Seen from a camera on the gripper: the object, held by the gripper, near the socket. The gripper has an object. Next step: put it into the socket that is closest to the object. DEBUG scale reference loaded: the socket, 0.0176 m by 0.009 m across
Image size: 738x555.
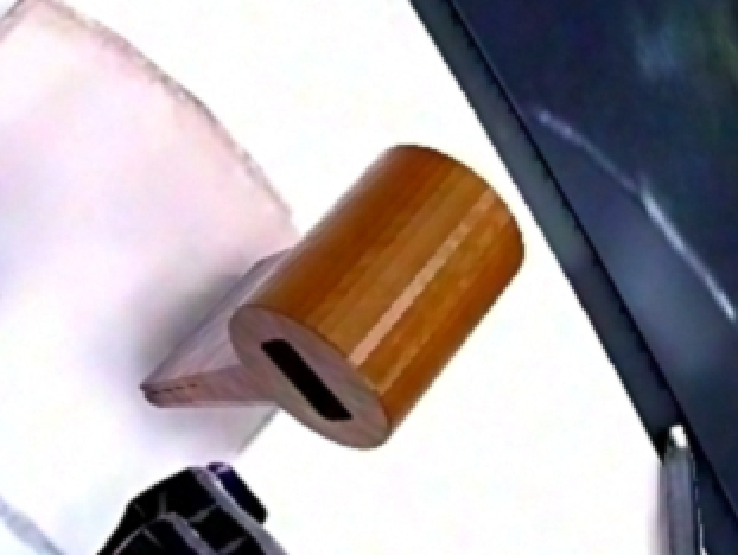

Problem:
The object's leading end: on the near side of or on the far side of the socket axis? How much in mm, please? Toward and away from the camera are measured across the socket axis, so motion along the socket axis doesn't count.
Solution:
far side, 3 mm

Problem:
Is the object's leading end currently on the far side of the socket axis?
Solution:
yes

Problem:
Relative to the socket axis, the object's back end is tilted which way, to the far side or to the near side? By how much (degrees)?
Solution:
0 degrees

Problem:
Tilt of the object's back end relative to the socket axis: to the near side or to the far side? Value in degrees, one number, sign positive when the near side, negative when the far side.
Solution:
0

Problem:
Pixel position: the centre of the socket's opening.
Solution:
(305, 381)

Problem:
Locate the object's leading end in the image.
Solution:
(243, 485)

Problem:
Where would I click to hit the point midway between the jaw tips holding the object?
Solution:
(199, 524)

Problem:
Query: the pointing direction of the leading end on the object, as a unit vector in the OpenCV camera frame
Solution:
[0.62, -0.62, 0.47]

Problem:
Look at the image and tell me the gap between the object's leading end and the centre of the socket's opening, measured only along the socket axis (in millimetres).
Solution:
19 mm
